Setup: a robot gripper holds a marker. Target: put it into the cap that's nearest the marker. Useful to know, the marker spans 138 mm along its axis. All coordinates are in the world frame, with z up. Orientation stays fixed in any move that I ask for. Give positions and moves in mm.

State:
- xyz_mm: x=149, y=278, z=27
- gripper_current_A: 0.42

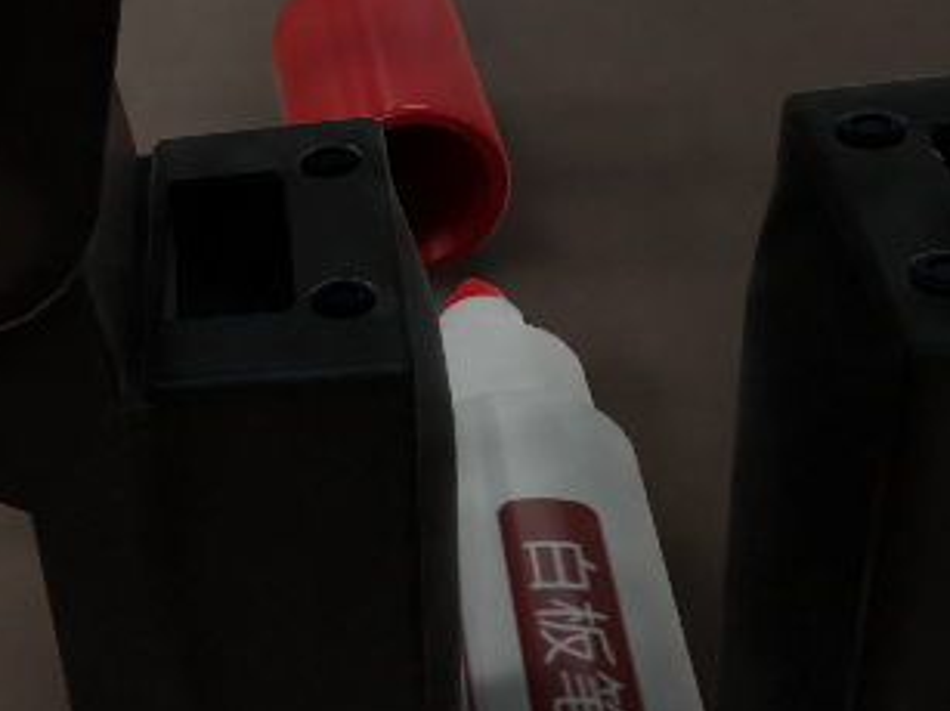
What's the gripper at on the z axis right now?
27 mm
